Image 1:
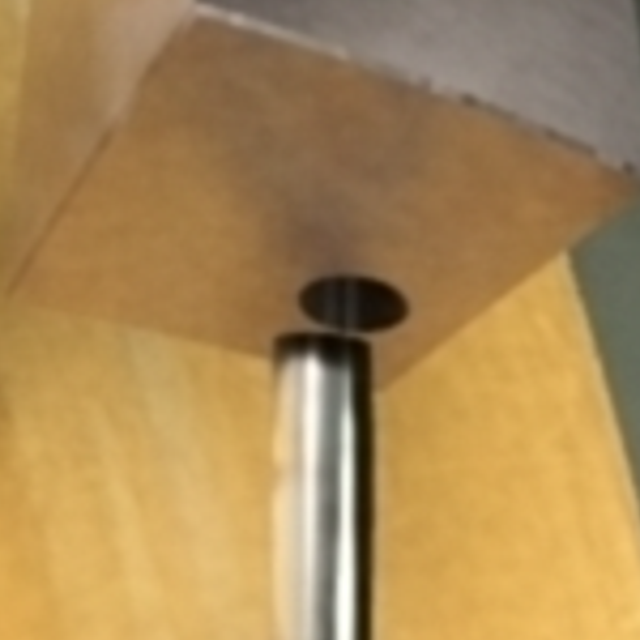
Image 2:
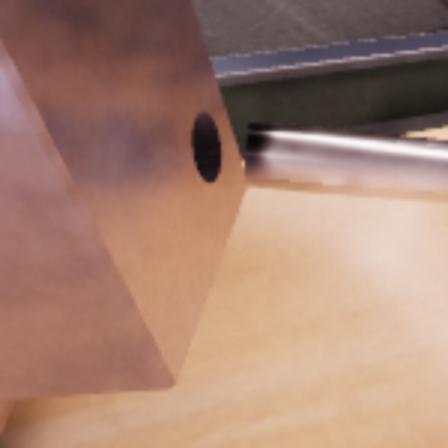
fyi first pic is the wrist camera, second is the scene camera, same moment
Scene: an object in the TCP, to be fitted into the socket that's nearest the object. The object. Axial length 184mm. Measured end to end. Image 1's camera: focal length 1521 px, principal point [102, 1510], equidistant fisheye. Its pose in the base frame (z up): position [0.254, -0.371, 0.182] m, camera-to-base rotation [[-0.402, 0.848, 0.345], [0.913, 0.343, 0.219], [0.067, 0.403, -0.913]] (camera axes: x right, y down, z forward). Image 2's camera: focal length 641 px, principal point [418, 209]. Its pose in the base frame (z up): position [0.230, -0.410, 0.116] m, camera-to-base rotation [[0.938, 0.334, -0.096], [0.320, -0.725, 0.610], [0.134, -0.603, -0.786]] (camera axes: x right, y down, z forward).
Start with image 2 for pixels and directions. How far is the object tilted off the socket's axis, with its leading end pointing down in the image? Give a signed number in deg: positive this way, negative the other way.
-10
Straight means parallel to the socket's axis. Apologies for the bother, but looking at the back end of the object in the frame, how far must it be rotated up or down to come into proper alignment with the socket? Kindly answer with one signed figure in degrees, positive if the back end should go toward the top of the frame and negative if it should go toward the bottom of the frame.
+10°
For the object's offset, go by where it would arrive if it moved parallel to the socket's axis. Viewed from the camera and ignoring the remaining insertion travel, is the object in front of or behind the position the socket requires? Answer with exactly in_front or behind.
in_front
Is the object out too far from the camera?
No
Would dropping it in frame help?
No
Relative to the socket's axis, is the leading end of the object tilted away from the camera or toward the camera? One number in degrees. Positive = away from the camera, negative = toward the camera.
-16
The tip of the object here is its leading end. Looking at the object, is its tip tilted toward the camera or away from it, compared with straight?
toward
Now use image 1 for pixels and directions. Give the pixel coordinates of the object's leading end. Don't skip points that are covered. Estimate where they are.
[322, 342]
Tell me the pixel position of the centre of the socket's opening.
[353, 304]
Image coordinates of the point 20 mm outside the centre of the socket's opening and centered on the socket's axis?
[354, 500]
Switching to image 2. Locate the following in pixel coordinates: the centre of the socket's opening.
[207, 147]
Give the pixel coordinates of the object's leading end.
[245, 154]
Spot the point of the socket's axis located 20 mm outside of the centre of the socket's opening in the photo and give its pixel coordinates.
[370, 134]
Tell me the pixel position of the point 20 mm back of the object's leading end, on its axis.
[412, 168]
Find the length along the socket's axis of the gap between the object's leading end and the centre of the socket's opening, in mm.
5.6 mm
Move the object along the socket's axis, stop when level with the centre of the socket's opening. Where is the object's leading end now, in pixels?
[199, 157]
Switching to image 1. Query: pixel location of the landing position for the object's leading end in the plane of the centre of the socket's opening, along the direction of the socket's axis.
[321, 291]
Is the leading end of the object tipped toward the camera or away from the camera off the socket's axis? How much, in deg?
toward, 19 degrees
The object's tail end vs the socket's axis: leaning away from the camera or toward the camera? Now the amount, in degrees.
away, 19 degrees
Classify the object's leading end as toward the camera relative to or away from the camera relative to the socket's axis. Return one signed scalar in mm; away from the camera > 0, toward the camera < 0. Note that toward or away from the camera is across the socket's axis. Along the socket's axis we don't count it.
-2.0
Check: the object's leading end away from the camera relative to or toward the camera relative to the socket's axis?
toward
